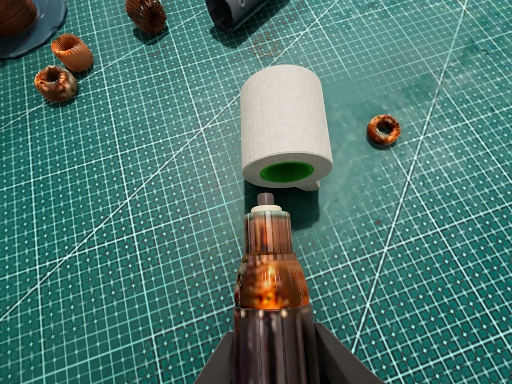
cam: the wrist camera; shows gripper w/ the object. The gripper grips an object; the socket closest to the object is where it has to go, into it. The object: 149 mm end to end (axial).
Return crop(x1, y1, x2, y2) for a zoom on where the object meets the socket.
crop(130, 90, 400, 360)
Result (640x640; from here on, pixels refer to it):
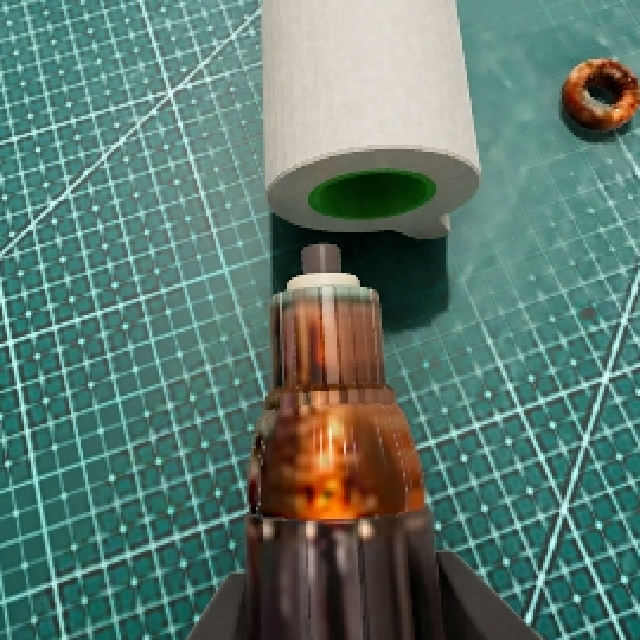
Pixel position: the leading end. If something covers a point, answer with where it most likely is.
[320, 248]
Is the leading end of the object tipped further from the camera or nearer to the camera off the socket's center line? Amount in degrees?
2 deg nearer
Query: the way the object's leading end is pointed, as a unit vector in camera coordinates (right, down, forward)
[-0.05, -0.96, 0.29]
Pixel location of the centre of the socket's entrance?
[371, 197]
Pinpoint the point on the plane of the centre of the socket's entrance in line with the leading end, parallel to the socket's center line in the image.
[318, 198]
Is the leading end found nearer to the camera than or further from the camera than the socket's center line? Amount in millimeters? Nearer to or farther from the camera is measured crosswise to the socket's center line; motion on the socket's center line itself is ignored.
1.2 mm nearer
